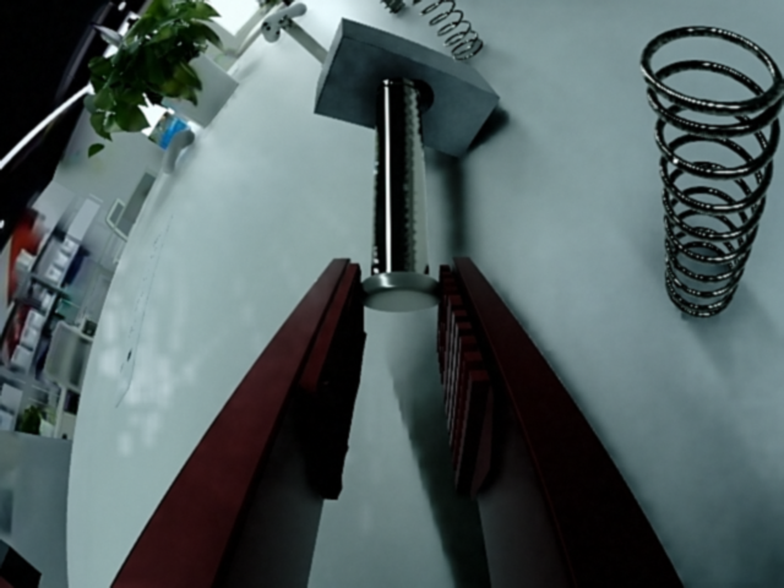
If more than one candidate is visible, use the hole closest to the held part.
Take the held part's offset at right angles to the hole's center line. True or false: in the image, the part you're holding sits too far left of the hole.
True

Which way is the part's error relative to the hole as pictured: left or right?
Left

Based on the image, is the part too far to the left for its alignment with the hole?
Yes

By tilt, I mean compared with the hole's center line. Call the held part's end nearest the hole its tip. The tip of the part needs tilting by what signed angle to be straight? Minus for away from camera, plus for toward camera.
-14°

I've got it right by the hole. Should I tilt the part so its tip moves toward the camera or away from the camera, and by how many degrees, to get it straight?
Tip away from the camera, 14°

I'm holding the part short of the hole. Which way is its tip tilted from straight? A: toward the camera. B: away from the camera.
A

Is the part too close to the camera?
Yes.

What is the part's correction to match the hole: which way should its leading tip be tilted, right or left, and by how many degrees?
Left, 12 degrees

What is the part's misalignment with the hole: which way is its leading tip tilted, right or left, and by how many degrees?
Right, 12 degrees
